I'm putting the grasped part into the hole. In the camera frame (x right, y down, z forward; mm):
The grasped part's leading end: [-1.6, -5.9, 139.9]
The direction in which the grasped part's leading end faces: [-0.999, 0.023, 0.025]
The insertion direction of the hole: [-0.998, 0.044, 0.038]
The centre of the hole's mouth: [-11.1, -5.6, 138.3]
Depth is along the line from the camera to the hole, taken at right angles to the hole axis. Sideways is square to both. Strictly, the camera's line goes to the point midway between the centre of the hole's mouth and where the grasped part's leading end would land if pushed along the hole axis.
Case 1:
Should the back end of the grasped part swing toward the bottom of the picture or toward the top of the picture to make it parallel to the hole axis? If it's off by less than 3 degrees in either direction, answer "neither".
neither
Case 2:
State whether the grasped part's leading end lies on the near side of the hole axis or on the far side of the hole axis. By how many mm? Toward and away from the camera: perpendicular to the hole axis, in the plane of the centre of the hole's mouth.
2.0 mm to the far side
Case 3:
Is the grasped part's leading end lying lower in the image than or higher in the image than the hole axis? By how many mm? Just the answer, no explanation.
0.2 mm lower
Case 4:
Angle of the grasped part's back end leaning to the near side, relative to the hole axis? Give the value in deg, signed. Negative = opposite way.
-1
